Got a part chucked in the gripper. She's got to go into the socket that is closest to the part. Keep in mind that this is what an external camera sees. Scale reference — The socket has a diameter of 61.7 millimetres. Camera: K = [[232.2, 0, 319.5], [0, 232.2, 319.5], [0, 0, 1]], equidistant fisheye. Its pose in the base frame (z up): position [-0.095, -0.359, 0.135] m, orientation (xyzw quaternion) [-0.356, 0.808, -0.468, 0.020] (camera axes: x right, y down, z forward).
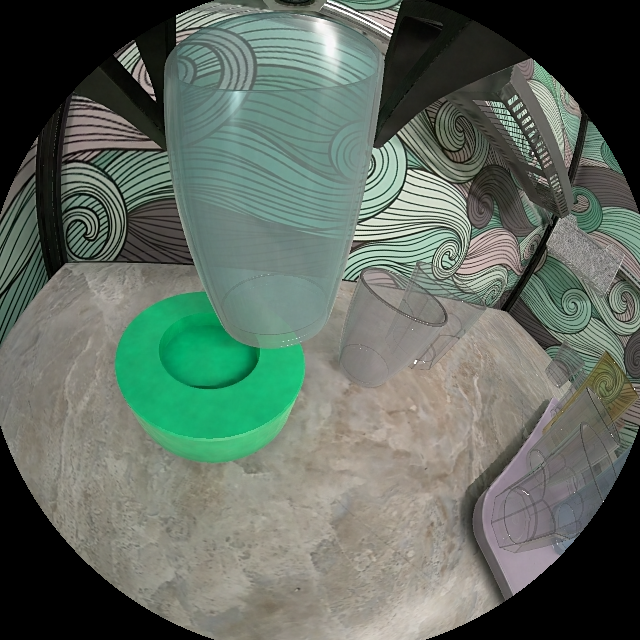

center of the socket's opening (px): (209, 345)
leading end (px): (275, 310)
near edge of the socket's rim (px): (201, 388)
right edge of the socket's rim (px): (260, 351)
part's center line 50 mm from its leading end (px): (270, 213)
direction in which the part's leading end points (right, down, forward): [-0.06, 0.78, 0.63]
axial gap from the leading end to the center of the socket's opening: 31.2 mm
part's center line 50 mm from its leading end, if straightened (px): (300, 216)
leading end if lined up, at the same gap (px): (209, 301)
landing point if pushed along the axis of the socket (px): (265, 351)

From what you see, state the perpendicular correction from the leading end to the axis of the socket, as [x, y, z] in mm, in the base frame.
[22.2, 26.1, 0.0]

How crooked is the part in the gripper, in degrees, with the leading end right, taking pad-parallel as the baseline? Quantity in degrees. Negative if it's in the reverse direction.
2

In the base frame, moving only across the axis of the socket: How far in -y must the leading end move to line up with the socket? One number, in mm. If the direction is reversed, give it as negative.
-26.1

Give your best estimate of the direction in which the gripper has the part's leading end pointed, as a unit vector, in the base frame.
[-0.16, -0.19, -0.97]

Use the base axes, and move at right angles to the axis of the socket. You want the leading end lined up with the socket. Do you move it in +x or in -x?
+x
